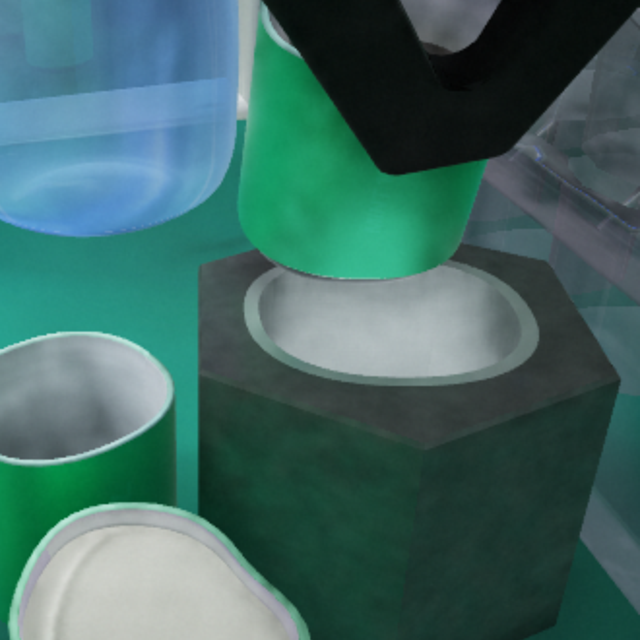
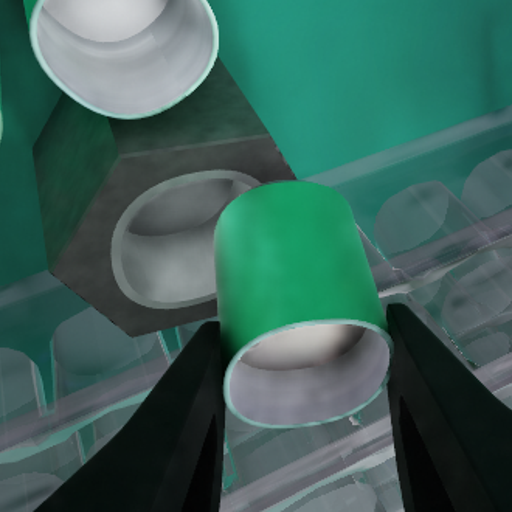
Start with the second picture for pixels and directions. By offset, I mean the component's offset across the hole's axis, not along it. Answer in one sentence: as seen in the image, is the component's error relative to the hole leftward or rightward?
Its error is rightward.
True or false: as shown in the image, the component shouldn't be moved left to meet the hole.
False
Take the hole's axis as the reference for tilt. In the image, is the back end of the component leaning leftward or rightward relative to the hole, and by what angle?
Leftward, 14°
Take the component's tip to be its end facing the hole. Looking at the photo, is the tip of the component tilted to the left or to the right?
To the right.
